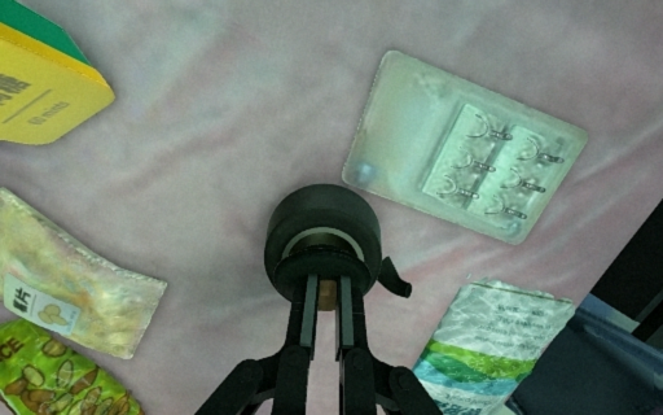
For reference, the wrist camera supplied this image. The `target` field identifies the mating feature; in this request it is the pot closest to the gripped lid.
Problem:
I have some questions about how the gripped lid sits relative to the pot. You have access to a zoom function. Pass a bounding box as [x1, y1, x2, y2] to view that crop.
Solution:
[250, 170, 410, 330]
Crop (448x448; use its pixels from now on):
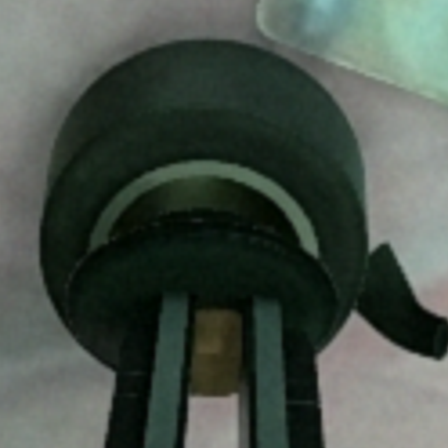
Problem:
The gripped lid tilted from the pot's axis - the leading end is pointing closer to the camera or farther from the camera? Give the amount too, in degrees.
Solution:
23.7° closer
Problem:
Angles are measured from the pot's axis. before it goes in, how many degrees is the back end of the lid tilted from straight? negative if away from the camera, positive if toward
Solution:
-23.7°
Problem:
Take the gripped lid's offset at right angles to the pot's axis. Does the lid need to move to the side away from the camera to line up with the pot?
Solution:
Yes
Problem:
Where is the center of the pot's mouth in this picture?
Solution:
(203, 269)
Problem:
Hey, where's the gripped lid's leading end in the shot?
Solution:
(203, 266)
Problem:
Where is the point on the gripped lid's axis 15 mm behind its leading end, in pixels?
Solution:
(201, 324)
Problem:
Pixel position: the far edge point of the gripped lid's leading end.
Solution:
(201, 315)
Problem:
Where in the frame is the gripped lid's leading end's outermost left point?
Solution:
(113, 263)
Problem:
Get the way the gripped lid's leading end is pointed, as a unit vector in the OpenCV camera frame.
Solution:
[0.00, -0.66, 0.75]
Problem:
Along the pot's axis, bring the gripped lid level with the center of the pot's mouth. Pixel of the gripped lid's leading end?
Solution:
(204, 246)
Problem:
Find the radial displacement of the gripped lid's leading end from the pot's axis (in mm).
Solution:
7
